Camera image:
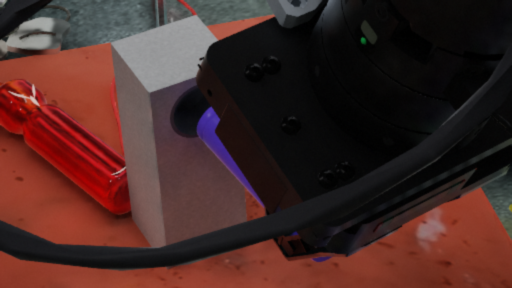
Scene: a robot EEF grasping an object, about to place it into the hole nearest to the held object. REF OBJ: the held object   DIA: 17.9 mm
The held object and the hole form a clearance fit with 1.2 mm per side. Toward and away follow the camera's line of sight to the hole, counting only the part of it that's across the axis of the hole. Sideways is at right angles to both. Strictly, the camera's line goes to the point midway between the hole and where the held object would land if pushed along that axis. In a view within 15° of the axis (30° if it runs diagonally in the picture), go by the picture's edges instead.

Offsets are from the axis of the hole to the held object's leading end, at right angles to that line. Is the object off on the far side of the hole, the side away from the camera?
Yes

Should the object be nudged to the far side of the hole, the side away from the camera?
No

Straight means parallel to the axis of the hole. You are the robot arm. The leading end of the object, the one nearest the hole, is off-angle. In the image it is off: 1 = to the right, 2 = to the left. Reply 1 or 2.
2

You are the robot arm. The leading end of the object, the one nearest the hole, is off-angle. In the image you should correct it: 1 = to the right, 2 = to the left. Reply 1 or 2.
1

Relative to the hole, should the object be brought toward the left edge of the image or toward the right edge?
It should be brought toward the left edge.

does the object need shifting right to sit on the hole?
no

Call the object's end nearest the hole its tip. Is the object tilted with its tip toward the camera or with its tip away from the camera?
It's tilted 14° with its tip toward the camera.

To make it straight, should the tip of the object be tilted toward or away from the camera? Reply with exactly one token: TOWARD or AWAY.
AWAY
